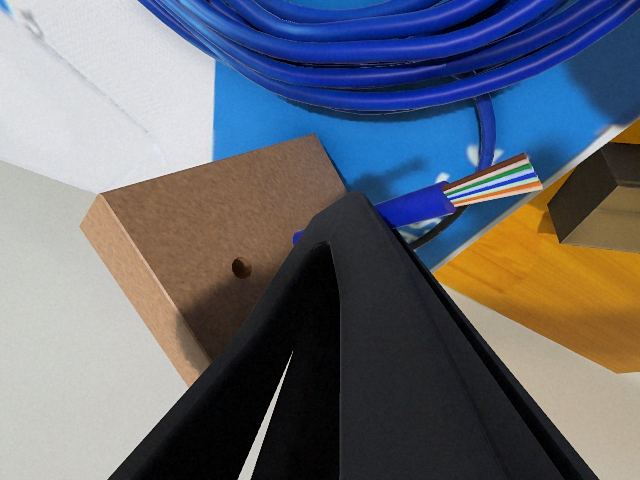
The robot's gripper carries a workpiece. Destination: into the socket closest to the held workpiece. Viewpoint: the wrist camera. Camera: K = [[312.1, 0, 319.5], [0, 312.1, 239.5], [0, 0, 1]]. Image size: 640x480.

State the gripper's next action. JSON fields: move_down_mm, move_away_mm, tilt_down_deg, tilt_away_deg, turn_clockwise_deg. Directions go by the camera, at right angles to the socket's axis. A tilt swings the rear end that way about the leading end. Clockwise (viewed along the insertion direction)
{"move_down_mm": -0.2, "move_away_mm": 2.0, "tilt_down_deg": -5, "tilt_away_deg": 6, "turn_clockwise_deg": 0}
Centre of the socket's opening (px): (242, 267)
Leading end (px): (301, 241)
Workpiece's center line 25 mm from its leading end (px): (373, 219)
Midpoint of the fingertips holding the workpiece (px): (349, 215)
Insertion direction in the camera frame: [-0.69, 0.30, 0.65]
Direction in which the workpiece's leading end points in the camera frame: [-0.66, 0.19, 0.72]
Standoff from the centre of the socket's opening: 33.3 mm
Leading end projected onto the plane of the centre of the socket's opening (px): (237, 270)
